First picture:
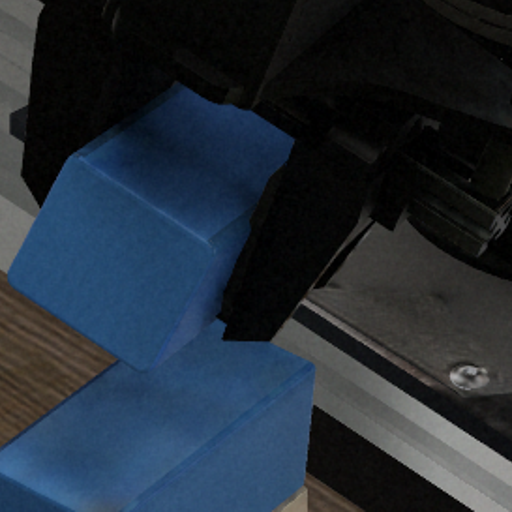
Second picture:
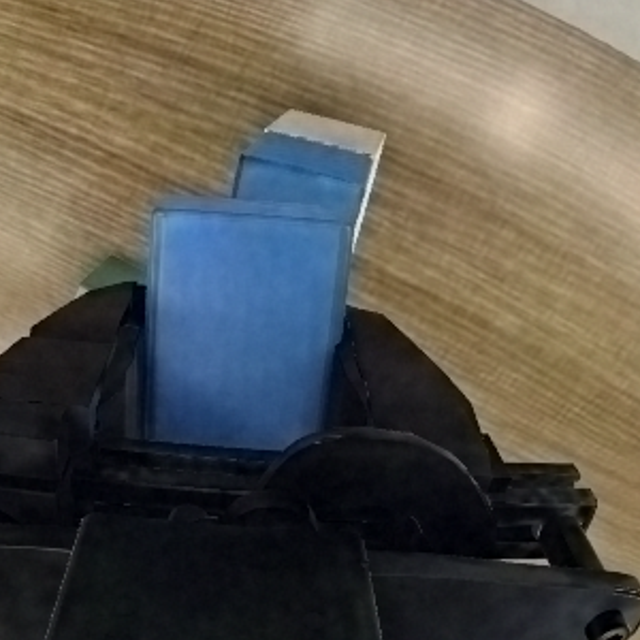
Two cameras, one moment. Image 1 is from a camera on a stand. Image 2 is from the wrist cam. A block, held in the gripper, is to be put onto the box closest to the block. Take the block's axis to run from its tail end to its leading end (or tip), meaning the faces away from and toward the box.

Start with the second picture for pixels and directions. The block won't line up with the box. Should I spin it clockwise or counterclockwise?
Spin it 9° clockwise.
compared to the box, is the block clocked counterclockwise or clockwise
counterclockwise
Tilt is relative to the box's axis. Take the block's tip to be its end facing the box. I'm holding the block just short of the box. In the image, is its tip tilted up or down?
Down
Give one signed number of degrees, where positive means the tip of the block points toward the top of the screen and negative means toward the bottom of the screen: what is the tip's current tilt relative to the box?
-12
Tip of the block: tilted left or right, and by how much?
Left by 17°
